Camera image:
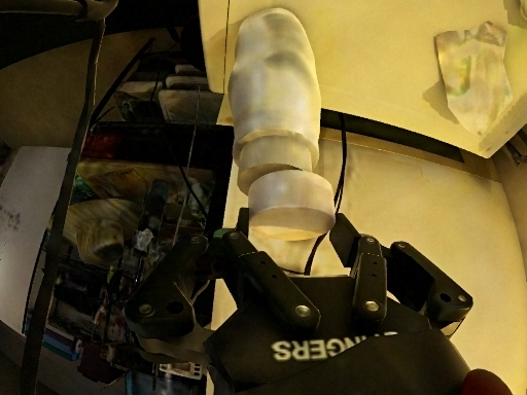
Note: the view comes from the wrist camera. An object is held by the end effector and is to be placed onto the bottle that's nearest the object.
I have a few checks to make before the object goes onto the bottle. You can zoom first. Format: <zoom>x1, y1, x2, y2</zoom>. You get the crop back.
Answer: <zoom>210, 100, 380, 270</zoom>
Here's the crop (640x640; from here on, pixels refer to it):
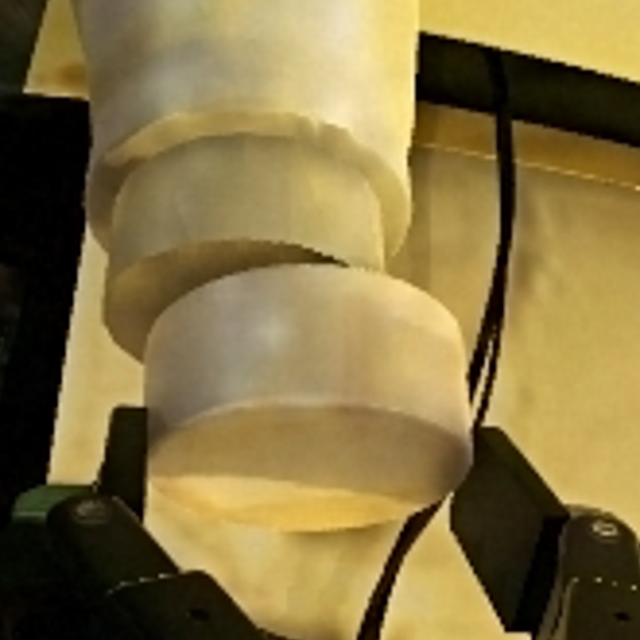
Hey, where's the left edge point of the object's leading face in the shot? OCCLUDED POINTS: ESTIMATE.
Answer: x=147, y=352
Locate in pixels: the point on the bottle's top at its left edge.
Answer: x=102, y=323
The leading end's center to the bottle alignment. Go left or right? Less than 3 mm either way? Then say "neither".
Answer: Left
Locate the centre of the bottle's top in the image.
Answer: x=245, y=324
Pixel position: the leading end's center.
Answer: x=304, y=352
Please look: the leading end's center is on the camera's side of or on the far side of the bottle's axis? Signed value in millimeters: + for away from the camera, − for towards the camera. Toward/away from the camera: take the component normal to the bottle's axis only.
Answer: +5
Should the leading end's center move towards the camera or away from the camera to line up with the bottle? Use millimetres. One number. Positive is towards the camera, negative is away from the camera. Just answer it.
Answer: +5
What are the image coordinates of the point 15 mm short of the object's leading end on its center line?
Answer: x=305, y=421
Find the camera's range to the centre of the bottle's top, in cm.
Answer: 17.5 cm
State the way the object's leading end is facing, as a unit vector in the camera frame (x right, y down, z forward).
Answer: [0.03, -0.87, 0.49]
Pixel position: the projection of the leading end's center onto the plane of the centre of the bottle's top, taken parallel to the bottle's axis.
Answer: x=304, y=337
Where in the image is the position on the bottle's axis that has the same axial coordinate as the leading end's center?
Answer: x=245, y=339
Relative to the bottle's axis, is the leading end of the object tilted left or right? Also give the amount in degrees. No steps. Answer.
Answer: 1 degree left
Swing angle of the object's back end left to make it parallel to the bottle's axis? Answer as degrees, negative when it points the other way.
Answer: +1
